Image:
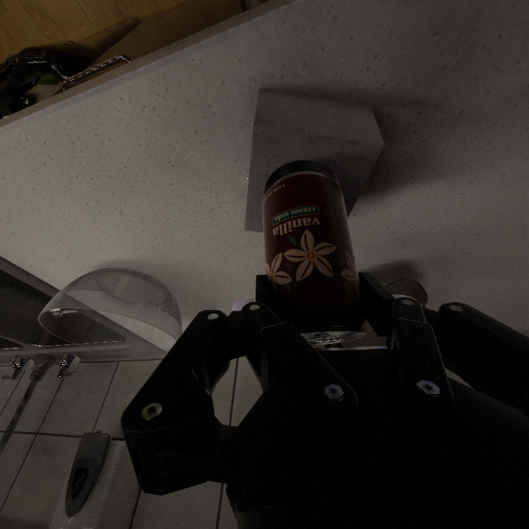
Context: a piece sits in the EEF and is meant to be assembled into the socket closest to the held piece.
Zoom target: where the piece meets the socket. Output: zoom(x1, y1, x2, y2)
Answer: zoom(170, 60, 460, 350)
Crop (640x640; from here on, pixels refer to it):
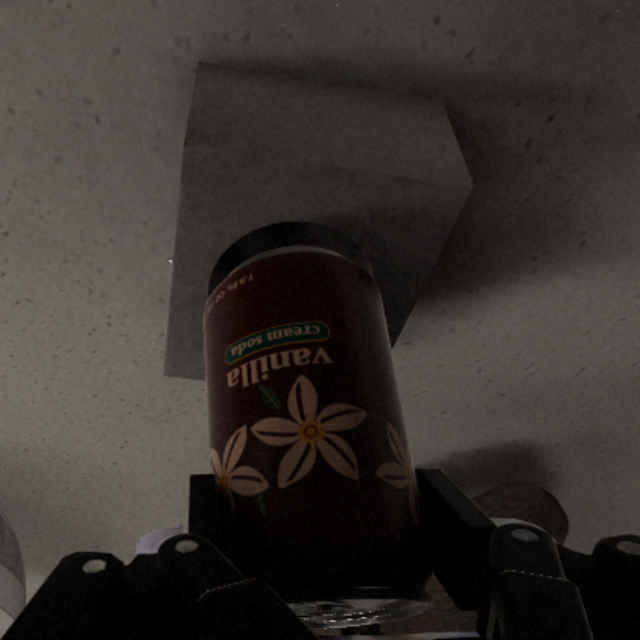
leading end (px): [288, 294]
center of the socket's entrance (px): [289, 295]
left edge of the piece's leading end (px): [217, 302]
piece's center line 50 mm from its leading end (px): [303, 429]
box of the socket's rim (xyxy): [208, 221, 373, 354]
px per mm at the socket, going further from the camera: 2.3
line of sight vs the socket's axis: 39°
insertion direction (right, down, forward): [0.06, -0.80, 0.59]
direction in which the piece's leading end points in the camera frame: [-0.04, -0.91, 0.40]
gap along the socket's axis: 11.3 mm
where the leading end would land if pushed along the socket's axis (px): [287, 272]
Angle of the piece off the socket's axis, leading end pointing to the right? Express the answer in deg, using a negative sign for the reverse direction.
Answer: -4
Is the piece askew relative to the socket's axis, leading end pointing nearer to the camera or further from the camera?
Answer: nearer
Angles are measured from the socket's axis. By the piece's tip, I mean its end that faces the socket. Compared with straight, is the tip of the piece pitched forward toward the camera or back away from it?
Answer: The tip is pitched forward toward the camera.
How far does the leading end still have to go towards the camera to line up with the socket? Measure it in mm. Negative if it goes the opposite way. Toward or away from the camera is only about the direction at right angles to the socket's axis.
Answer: -9.6
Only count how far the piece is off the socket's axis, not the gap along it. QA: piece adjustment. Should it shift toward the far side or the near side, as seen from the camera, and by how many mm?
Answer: Far side, 9.6 mm
